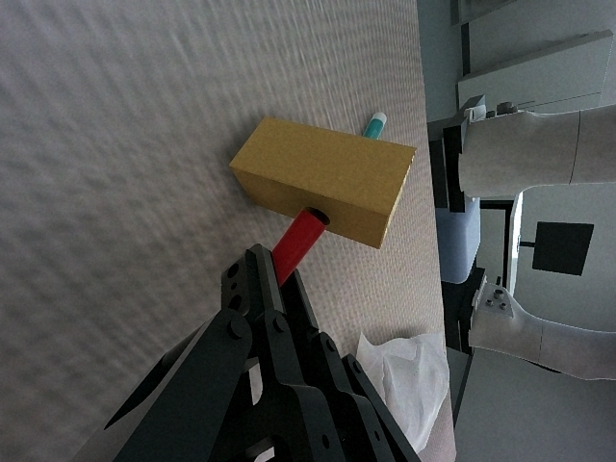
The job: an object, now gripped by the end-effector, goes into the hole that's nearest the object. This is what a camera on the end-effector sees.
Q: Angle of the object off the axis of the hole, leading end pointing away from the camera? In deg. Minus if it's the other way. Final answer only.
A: -14
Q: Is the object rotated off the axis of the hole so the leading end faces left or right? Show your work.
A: Leading end at [313, 219]
30 mm back along its center line: [276, 269]
If it were straight, that would be at [284, 274]
The difference has a component of 10.0 px left
At about 2.17 px/mm, that's 10.0 / 2.17 = 4.6 mm
Its back end leans asin(4.6 / 30) = 9° that way, so its leading end points right
Answer: right
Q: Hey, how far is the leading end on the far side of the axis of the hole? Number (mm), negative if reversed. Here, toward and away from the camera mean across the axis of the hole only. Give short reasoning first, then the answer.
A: Leading end at [313, 219], hole at [315, 216]
Gap along the axis ≈ 5.1 mm
Pushed straight in, it lands at [318, 210]
Its miss has a component of 6.1 px toward the camera
Scale that way ≈ 0.82 px/mm
Offset = 6.1 / 0.82 = 7.4 mm
Answer: -7.4
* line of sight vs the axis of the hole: 66 degrees
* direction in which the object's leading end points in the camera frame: [0.59, -0.80, 0.11]
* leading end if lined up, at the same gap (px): [311, 224]
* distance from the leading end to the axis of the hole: 7.4 mm
